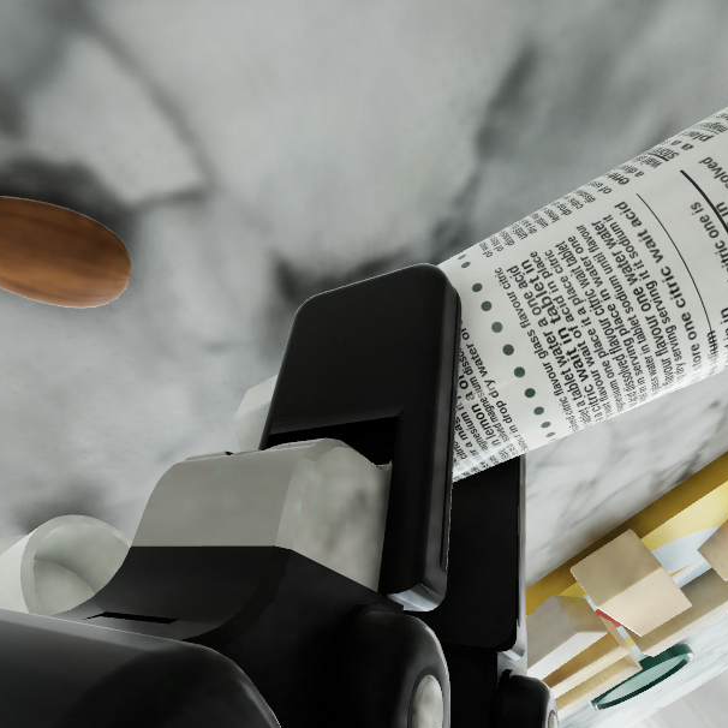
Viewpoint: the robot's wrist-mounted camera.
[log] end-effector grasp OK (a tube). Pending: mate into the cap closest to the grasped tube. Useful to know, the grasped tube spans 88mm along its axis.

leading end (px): (280, 457)
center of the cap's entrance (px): (101, 588)
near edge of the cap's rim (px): (49, 627)
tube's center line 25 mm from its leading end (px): (419, 390)
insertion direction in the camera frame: [-0.80, 0.60, 0.11]
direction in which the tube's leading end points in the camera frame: [-0.86, 0.43, 0.28]
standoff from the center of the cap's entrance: 37.3 mm
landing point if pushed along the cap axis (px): (107, 585)
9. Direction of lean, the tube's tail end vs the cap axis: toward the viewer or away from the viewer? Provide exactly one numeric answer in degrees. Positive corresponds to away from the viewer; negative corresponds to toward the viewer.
-10
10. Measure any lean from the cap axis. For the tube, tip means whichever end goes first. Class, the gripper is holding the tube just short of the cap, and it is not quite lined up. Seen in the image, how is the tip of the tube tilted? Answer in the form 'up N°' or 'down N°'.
up 10°
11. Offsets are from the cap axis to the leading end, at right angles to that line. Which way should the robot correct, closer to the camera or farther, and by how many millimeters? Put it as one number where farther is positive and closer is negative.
-1.5 mm
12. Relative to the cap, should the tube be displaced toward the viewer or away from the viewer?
Toward the viewer
